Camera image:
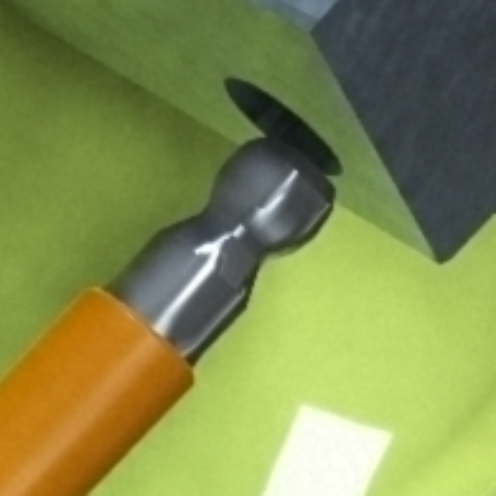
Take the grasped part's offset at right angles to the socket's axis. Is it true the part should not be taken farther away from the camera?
No
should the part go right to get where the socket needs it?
no
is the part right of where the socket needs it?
yes
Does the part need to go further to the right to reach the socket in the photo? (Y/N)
N
